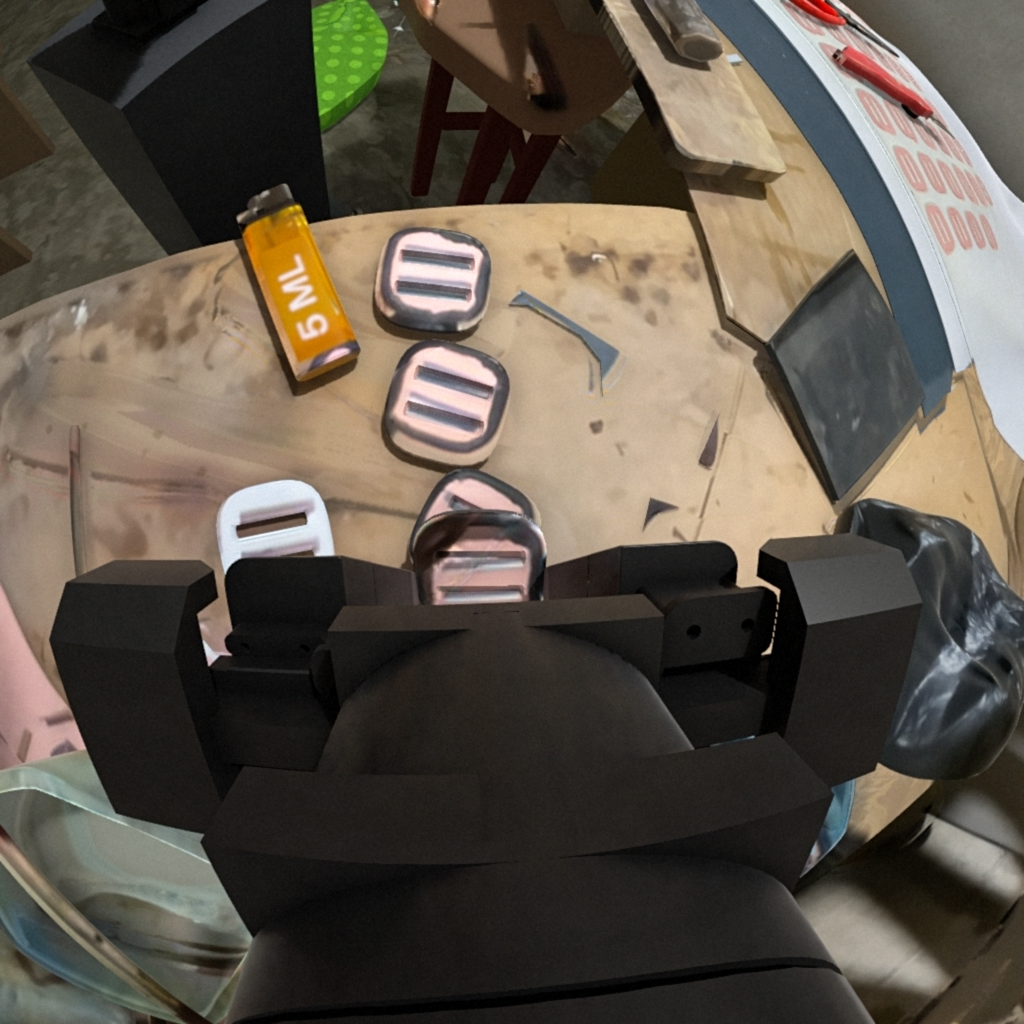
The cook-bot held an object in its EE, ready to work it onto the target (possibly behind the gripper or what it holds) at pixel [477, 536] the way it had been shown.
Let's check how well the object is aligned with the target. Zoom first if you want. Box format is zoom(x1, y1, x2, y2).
zoom(310, 430, 630, 750)
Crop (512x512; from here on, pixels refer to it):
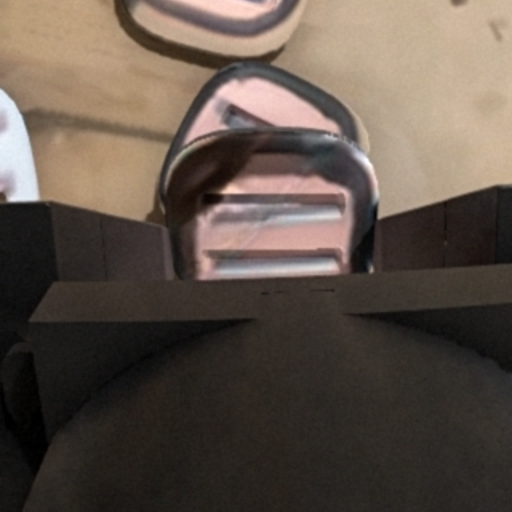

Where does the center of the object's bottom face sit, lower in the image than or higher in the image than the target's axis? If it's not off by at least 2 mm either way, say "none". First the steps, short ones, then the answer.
Leading end at (271, 215), target at (267, 171)
Gap along the axis ≈ 11.4 mm
Pushed straight on, it lands at (262, 209)
Its miss has a component of 38.7 px toward the bottom of the picture
Scale that way ≈ 4.34 px/mm
Offset = 38.7 / 4.34 = 8.9 mm
Answer: Lower

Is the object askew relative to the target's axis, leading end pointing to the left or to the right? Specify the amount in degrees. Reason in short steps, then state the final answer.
Leading end at (271, 215)
10 mm back along its center line: (271, 242)
If it were straight, that would be at (280, 221)
The difference has a component of 8.0 px to the left
At about 4.79 px/mm, that's 8.0 / 4.79 = 1.7 mm
Its back end leans asin(1.7 / 10) = 10° that way, so its leading end points to the right
Answer: Right, 10°

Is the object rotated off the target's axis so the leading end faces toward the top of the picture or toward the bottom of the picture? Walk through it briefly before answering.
Leading end at (271, 215)
10 mm back along its center line: (271, 242)
If it were straight, that would be at (280, 221)
The difference has a component of 21.9 px toward the bottom of the picture
At about 4.82 px/mm, that's 21.9 / 4.82 = 4.5 mm
Its back end leans asin(4.5 / 10) = 27° that way, so its leading end points toward the top of the picture
Answer: Up
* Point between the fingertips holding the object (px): (278, 243)
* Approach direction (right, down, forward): [-0.25, -0.02, 0.97]
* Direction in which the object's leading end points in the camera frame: [-0.06, -0.47, 0.88]
